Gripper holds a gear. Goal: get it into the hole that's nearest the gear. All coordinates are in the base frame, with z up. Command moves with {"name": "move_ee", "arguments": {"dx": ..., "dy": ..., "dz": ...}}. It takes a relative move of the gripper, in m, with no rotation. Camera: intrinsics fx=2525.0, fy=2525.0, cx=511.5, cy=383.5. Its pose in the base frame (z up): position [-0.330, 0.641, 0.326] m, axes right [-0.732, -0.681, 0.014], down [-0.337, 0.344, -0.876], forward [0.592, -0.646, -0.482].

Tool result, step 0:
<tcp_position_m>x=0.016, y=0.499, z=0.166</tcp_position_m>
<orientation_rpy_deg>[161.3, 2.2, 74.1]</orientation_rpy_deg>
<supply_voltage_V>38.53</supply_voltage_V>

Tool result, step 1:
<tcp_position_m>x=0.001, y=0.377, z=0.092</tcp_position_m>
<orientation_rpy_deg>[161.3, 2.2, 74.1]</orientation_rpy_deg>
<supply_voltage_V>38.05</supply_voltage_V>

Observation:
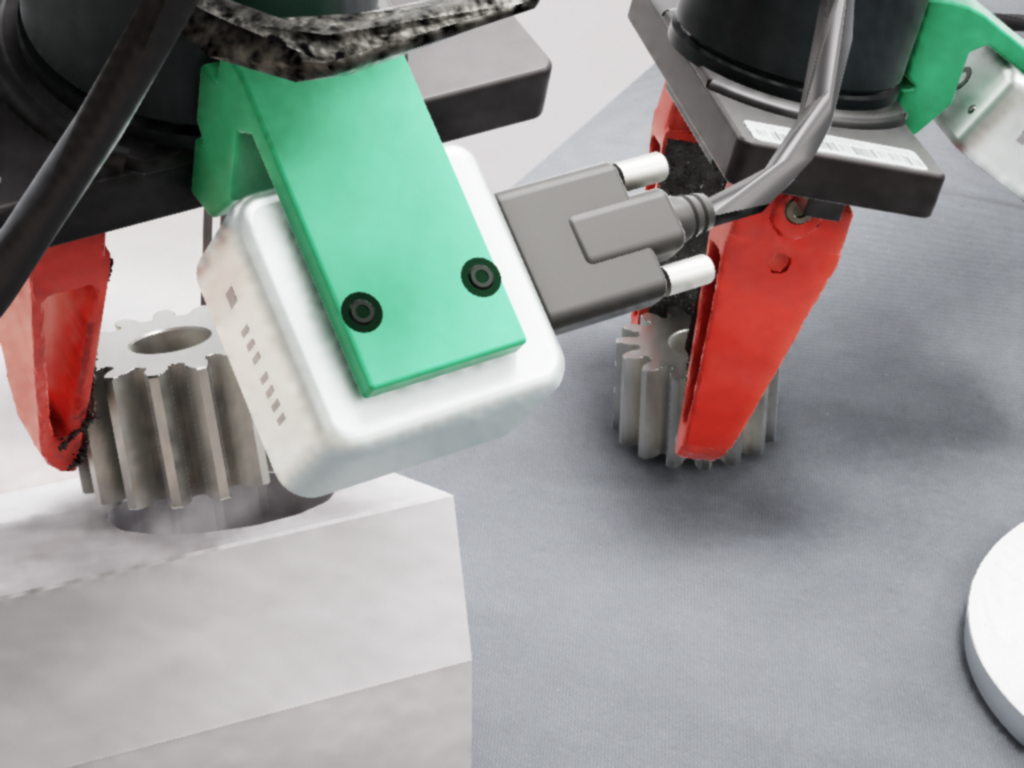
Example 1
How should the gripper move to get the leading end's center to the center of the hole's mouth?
{"name": "move_ee", "arguments": {"dx": -0.009, "dy": 0.001, "dz": -0.003}}
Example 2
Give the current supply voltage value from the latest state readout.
38.05 V
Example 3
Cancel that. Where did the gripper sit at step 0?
x=0.016, y=0.499, z=0.166
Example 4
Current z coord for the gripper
0.092 m
